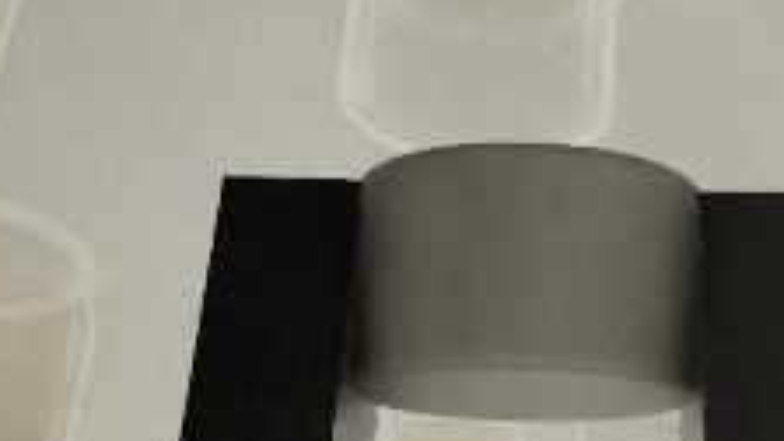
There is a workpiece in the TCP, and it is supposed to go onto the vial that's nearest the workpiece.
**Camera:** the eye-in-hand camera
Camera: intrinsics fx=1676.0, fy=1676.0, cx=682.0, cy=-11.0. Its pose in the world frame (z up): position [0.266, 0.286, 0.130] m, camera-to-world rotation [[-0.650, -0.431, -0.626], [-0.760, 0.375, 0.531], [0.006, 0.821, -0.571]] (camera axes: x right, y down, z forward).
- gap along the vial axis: 3.0 mm
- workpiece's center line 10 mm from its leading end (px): [522, 360]
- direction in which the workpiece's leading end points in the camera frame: [0.01, -0.92, 0.38]

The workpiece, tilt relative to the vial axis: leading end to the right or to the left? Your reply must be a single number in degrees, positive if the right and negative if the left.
0

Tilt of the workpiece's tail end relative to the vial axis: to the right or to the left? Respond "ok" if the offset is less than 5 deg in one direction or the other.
ok
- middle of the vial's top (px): [475, 123]

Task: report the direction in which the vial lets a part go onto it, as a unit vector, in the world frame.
[0.00, 0.00, -1.00]

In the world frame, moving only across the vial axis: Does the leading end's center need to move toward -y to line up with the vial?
no

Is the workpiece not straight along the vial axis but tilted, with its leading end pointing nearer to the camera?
yes

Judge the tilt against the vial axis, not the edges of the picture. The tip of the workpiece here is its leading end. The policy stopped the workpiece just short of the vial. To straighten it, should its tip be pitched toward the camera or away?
Its tip should be pitched away from the camera.

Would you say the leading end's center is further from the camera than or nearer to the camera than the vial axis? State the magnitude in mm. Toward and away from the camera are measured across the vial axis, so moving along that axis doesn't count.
2.2 mm further

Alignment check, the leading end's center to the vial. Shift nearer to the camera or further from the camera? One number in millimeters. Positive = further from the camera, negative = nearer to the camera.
-2.2
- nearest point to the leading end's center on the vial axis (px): [472, 167]
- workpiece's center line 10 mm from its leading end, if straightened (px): [523, 348]
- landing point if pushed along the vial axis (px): [533, 145]
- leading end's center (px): [531, 189]
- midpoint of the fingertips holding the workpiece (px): [531, 245]
